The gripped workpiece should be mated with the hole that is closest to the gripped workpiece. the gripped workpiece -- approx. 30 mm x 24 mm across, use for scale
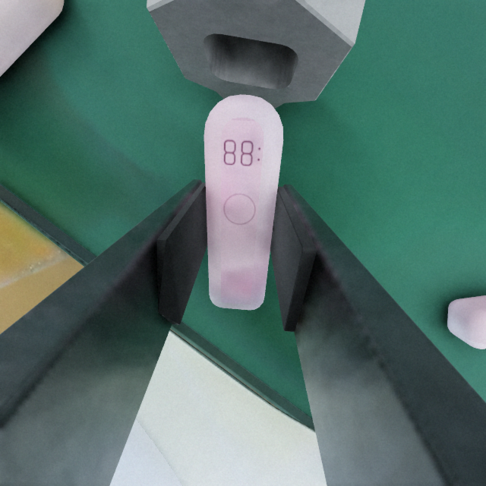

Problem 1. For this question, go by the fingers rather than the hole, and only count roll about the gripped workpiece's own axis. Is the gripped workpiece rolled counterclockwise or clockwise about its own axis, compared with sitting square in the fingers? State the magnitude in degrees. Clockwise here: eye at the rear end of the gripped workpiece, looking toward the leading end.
2 deg counterclockwise

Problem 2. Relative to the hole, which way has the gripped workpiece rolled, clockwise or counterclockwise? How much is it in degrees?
1 deg counterclockwise

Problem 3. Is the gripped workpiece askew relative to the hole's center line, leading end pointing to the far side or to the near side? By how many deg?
13 deg to the near side

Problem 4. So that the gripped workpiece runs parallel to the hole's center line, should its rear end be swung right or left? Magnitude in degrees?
7 deg left

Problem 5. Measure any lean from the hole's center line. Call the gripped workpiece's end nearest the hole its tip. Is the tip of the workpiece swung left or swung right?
It's swung left.
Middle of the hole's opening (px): [250, 66]
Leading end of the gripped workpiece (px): [246, 97]
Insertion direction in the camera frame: [0.16, -0.96, -0.23]
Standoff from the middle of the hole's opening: 10.2 mm
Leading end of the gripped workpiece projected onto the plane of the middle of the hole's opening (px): [250, 66]
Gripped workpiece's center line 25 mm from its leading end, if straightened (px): [236, 167]
